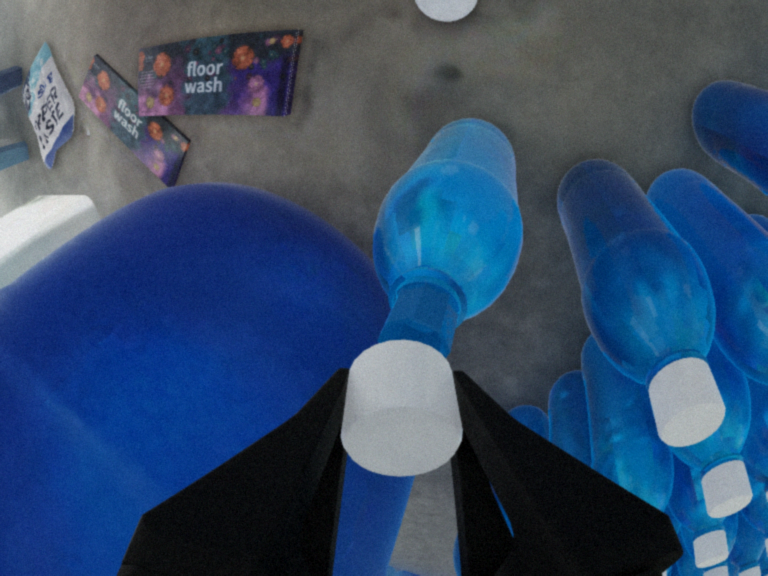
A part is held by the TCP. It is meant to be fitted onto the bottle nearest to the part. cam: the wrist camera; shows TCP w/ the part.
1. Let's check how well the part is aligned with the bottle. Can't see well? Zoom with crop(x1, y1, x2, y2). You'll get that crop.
crop(310, 230, 530, 450)
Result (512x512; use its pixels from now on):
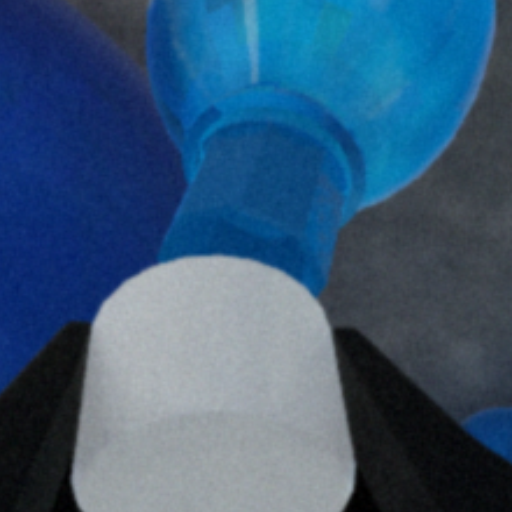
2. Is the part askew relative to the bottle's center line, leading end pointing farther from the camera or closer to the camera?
Farther
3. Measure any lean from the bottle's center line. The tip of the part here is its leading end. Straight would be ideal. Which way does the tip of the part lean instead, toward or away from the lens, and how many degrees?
Away from the lens, 9°
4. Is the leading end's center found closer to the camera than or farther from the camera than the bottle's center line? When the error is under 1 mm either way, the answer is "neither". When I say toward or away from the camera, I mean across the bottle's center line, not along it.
Closer
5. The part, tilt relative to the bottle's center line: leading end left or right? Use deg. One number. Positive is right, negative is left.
-14
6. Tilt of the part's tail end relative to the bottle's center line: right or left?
Right
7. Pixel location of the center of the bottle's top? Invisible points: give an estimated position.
[240, 271]
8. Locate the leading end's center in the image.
[210, 352]
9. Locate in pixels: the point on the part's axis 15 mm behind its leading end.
[212, 440]
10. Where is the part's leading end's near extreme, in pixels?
[237, 256]
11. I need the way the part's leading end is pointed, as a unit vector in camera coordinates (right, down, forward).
[0.02, -0.48, 0.88]
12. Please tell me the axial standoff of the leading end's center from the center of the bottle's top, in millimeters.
21
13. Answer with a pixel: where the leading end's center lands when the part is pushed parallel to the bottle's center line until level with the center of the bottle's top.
[246, 247]
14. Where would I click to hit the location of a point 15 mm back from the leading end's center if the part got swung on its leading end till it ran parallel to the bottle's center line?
[178, 445]
